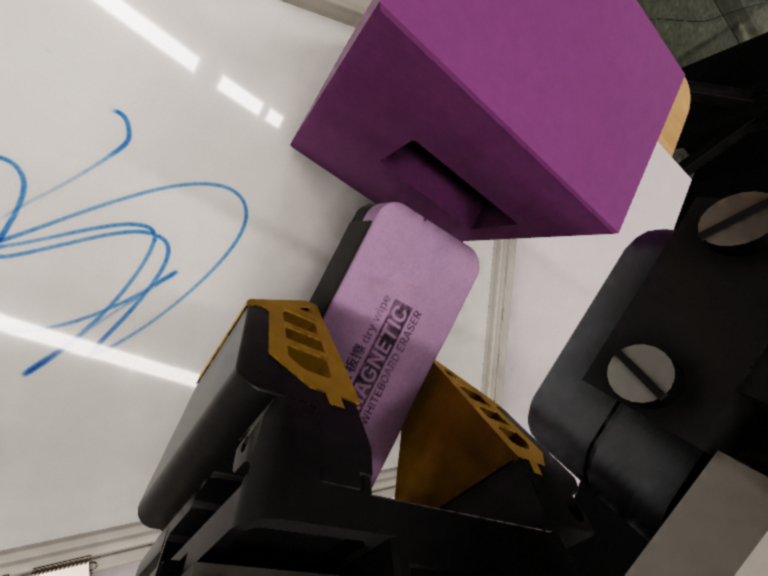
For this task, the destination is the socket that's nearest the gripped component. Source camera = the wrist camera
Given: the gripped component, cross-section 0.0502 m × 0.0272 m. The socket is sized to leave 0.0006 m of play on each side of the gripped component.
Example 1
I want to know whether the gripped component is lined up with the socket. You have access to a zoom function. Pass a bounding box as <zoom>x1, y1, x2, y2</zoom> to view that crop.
<zoom>200, 30, 560, 390</zoom>
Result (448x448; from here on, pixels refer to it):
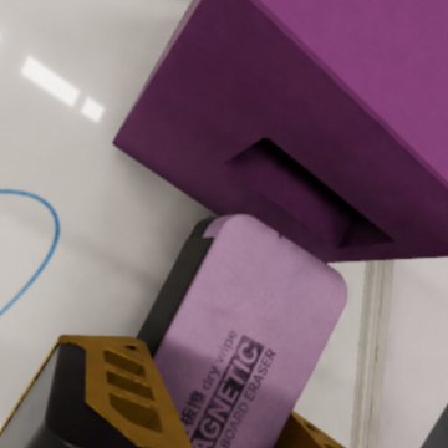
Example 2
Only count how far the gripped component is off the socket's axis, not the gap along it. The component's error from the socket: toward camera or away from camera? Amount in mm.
Away from camera, 10 mm.
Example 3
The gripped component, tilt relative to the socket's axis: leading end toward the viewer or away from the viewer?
toward
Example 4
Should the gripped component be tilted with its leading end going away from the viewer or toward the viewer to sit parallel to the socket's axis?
away
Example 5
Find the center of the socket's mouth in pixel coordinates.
(307,201)
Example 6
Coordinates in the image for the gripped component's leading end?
(279,242)
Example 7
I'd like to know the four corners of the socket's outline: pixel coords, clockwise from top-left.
(221,162), (266,136), (397,242), (336,248)
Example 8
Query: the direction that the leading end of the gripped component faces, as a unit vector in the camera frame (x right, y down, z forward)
[0.45, -0.89, 0.03]
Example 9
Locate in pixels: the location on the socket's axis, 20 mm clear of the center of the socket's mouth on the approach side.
(279,259)
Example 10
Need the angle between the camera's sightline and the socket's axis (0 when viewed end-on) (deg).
65.7
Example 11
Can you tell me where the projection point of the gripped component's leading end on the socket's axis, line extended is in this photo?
(290,235)
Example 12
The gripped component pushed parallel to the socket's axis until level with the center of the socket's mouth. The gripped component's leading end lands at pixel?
(295,210)
